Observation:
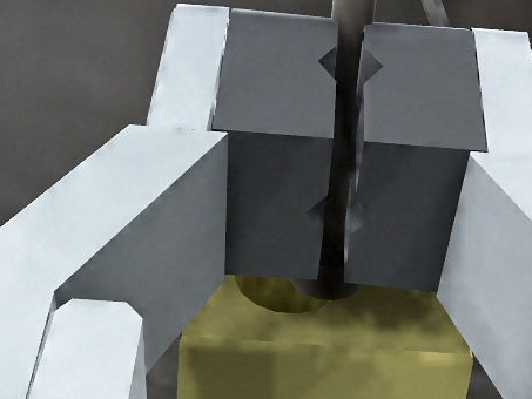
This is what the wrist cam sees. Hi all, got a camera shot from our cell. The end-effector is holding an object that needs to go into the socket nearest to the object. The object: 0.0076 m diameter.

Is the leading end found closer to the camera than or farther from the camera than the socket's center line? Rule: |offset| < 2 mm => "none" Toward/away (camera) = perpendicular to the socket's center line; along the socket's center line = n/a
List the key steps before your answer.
Leading end at (325, 273), socket at (288, 275)
Gap along the axis ≈ 3.6 mm
Pushed straight in, it lands at (322, 301)
Its miss has a component of 20.9 px closer to the camera
Scale that way ≈ 6.46 px/mm
Offset = 20.9 / 6.46 = 3.2 mm
So: closer
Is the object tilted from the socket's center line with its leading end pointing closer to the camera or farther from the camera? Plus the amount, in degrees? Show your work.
Leading end at (325, 273)
20 mm back along its center line: (343, 106)
If it were straight, that would be at (345, 104)
The difference has a component of 2.6 px closer to the camera
At about 5.59 px/mm, that's 2.6 / 5.59 = 0.5 mm
Its back end leans asin(0.5 / 20) = 1° that way, so its leading end points farther from the camera
So: 1° farther
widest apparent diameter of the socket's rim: 108 px
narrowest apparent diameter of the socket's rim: 71 px
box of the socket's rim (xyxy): [234, 241, 341, 313]
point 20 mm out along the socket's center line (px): (303, 114)
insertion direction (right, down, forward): [-0.08, 0.89, 0.45]
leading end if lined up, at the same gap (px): (290, 248)
